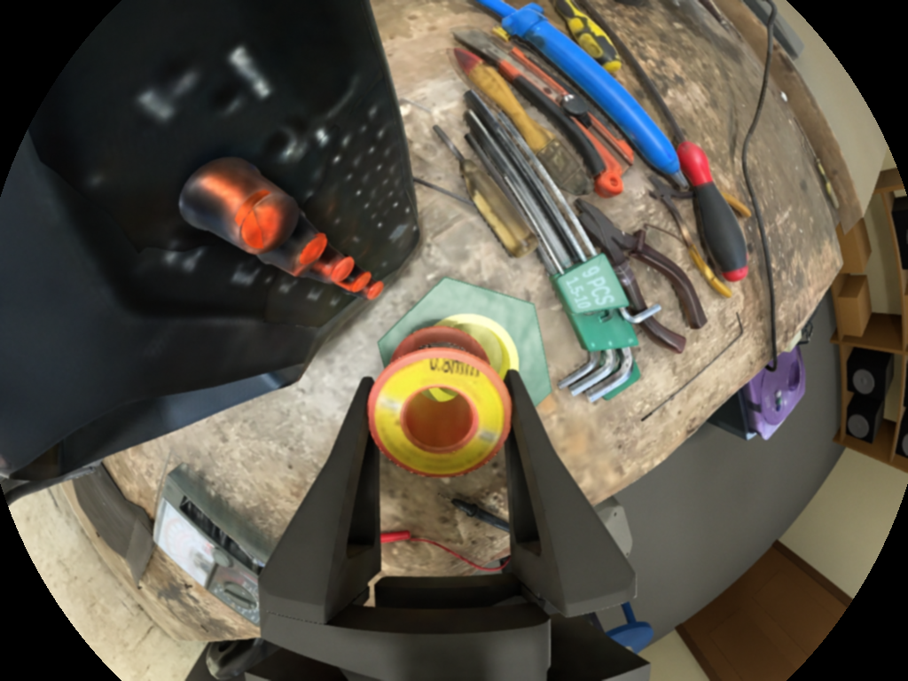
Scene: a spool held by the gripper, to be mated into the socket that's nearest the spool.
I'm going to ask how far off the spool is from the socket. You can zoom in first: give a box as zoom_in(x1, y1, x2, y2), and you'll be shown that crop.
zoom_in(310, 270, 520, 480)
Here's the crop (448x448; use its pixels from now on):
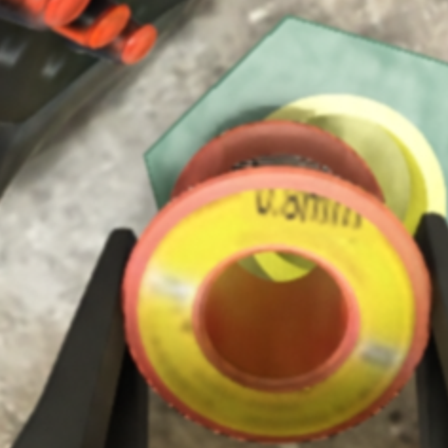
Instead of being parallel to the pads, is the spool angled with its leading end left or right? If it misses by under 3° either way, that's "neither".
neither
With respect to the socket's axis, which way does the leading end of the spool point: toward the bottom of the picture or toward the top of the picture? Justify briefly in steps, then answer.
Leading end at [278, 230]
30 mm back along its center line: [274, 285]
If it were straight, that would be at [275, 269]
The difference has a component of 16.7 px toward the bottom of the picture
At about 5.73 px/mm, that's 16.7 / 5.73 = 2.9 mm
Its rear end leans asin(2.9 / 30) = 6° that way, so its leading end points toward the top of the picture
Answer: Up
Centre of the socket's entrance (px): [335, 210]
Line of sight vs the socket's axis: 11°
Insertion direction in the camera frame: [-0.02, -0.10, 0.99]
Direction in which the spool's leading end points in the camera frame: [-0.02, -0.20, 0.98]
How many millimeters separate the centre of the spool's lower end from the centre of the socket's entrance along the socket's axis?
Unclear from nearly end-on: roughly 24 to 42 mm. A side view would help.
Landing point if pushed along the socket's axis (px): [280, 205]
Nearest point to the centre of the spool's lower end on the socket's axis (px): [344, 236]
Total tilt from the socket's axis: 6°
